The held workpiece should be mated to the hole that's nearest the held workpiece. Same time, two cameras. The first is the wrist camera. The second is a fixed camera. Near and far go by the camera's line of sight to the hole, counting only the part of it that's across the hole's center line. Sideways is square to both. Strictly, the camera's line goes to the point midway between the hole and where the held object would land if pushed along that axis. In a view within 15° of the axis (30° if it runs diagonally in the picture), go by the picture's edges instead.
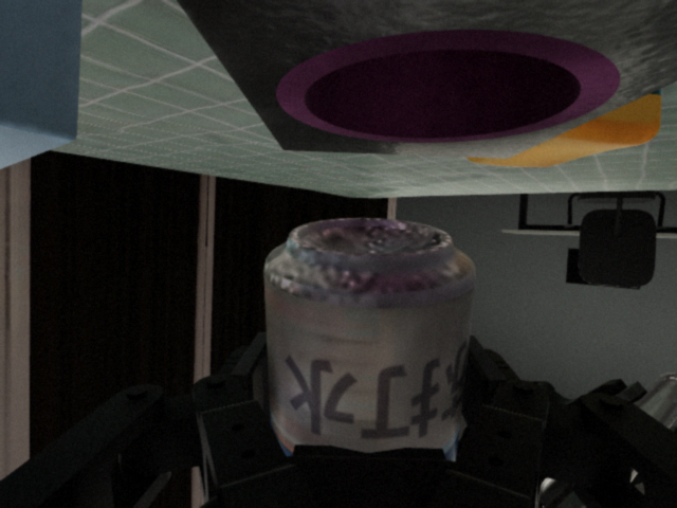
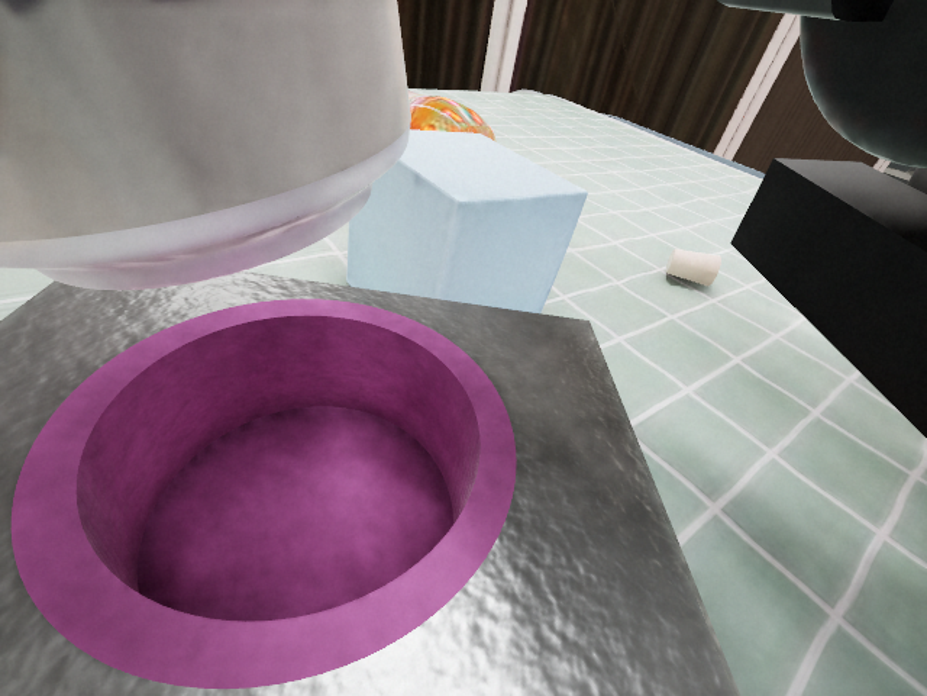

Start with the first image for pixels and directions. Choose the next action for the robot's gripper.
Swing the held workpiece's tail end 14° closer to the camera, pivoting on its leading end. Move the held workpiece 16 mm right and 13 mm closer to the camera. Then slide it straight in.
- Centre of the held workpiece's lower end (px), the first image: (369, 232)
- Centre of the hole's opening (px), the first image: (432, 107)
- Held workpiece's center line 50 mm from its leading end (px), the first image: (364, 375)
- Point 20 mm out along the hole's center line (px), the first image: (428, 183)
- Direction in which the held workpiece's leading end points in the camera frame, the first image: [0.01, -0.96, -0.28]
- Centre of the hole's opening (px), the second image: (304, 421)
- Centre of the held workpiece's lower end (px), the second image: (219, 207)
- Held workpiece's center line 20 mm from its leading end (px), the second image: (156, 61)
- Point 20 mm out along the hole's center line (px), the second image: (299, 339)
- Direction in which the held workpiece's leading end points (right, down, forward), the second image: [0.06, 0.76, 0.65]
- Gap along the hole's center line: 34 mm
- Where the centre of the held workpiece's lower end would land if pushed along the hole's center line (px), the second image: (246, 362)
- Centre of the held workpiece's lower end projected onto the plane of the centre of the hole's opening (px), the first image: (374, 121)
